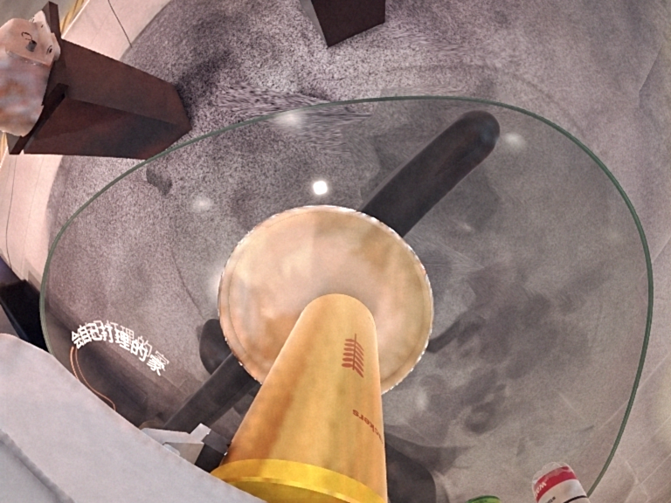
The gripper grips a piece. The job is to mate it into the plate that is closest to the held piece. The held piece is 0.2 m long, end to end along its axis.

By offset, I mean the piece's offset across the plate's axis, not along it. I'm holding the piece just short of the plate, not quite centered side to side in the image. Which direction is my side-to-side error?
Rightward.
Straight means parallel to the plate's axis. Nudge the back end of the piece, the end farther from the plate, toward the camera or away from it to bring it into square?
Away from it
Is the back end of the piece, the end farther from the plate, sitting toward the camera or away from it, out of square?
Toward the camera
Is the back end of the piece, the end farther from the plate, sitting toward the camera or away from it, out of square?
Toward the camera
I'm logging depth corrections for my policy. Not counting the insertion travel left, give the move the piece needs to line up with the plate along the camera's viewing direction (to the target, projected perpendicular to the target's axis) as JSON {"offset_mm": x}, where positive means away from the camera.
{"offset_mm": -2}
